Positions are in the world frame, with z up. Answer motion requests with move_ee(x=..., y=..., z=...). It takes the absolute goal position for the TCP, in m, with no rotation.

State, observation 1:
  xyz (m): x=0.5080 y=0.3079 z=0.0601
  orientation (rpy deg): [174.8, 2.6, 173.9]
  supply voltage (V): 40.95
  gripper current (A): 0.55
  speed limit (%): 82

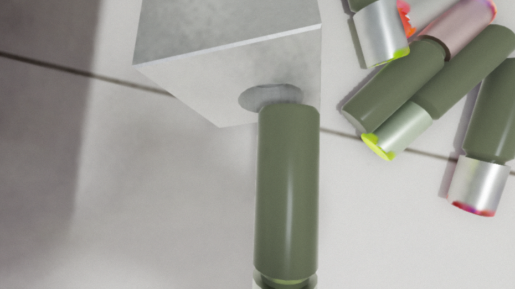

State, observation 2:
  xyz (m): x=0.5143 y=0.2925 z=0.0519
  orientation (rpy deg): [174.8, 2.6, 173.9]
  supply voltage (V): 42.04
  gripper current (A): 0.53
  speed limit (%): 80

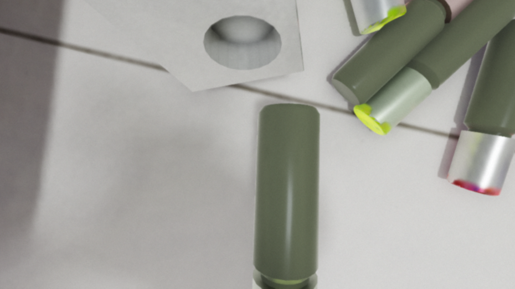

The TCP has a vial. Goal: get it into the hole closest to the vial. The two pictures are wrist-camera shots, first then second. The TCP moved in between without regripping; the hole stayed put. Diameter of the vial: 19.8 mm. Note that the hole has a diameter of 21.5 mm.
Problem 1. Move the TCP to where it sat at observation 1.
move_ee(x=0.5080, y=0.3079, z=0.0601)
